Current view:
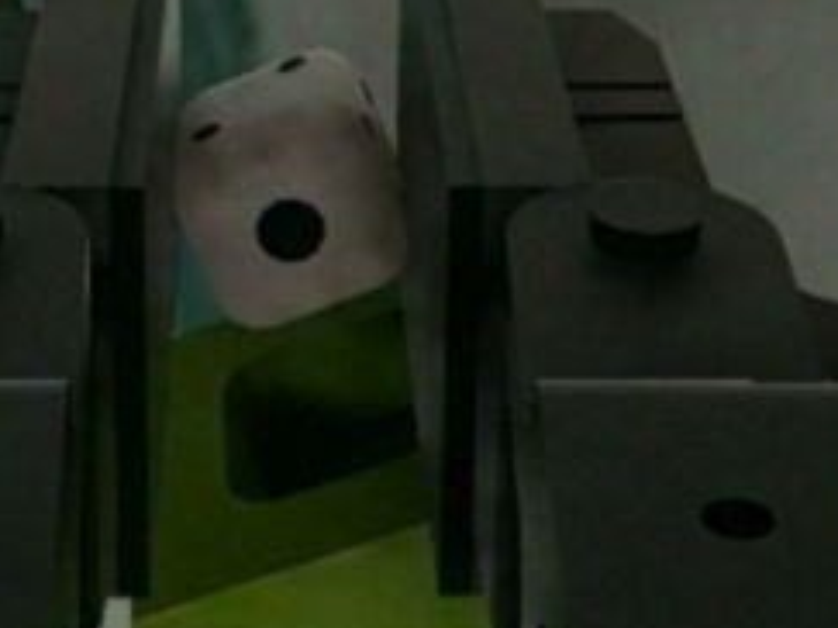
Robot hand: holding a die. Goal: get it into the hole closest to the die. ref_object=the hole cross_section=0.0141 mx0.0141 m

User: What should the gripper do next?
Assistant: Tilt the die's back end 10° to the near side, pivoting on its leading end. Move the die 3 mm left and 3 mm to the near side. Then push it straight in.
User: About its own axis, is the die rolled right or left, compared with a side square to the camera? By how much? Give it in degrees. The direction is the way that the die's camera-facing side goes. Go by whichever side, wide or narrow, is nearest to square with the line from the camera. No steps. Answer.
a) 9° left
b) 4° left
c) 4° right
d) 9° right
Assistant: a
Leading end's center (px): (330, 274)
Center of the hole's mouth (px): (334, 401)
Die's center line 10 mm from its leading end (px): (263, 130)
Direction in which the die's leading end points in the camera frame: [0.39, 0.87, 0.30]
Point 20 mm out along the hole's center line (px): (210, 137)
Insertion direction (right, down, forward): [0.35, 0.82, 0.46]
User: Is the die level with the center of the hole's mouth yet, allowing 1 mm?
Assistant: No
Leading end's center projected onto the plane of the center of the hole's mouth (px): (367, 355)
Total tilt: 10°
